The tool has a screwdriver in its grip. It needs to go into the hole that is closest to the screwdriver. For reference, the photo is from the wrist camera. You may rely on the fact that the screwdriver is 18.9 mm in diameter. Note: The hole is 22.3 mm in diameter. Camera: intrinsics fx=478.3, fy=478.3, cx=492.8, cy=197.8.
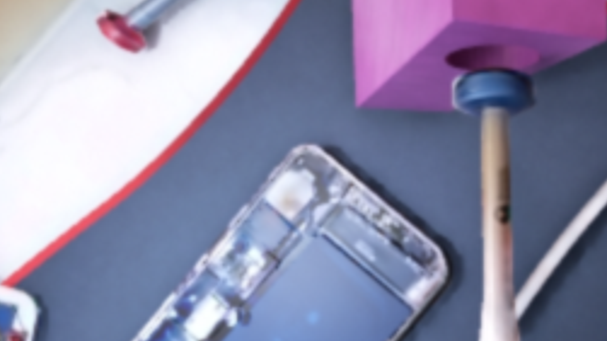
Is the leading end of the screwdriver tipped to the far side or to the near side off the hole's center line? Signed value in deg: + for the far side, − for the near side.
7

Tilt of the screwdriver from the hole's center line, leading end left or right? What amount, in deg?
Right, 1 degree
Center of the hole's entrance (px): (492, 59)
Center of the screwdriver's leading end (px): (494, 76)
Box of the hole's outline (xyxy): [444, 44, 540, 71]
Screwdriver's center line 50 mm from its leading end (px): (497, 301)
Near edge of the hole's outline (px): (492, 44)
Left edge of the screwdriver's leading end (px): (456, 76)
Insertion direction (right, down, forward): [-0.03, -1.00, -0.02]
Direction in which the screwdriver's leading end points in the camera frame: [-0.01, -0.99, 0.11]

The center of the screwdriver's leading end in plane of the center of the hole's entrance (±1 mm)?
No
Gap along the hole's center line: 4.7 mm
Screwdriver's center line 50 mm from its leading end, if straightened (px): (501, 296)
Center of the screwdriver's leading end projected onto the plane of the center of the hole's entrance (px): (493, 55)
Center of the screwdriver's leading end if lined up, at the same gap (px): (493, 79)
